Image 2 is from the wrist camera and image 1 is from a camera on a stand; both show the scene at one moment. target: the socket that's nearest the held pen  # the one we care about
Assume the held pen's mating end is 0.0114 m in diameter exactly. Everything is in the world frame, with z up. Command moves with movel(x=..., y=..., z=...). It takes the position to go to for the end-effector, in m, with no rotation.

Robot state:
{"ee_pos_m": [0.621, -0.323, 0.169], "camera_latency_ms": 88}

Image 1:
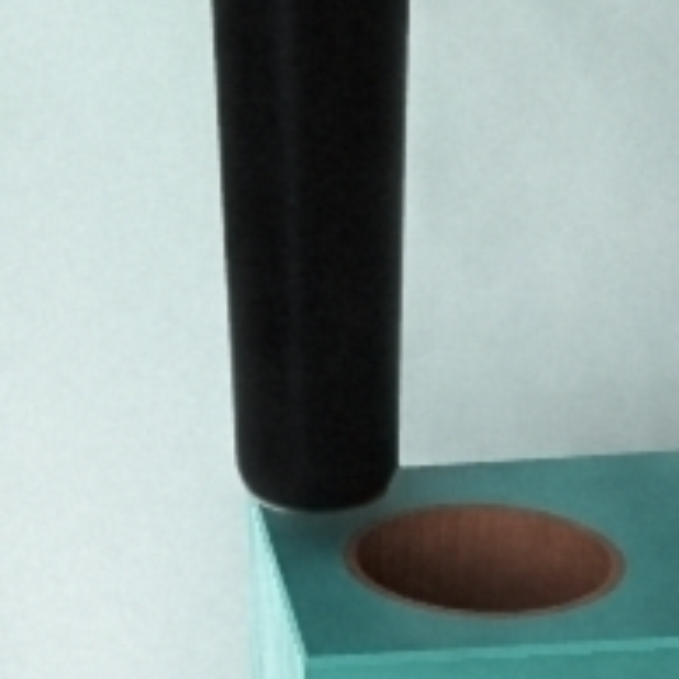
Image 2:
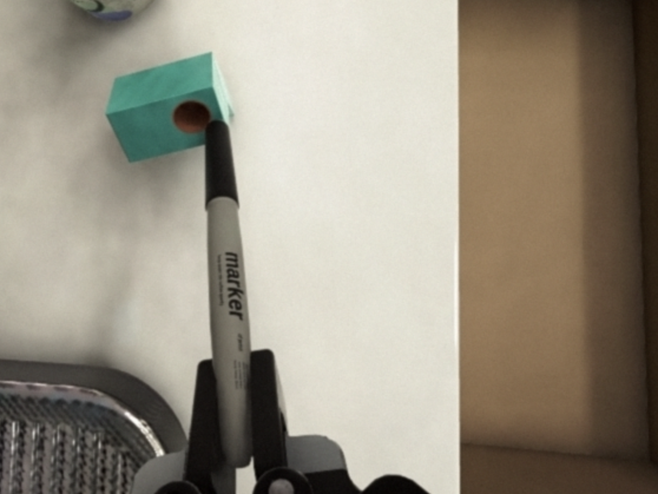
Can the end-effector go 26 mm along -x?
movel(x=0.595, y=-0.323, z=0.169)
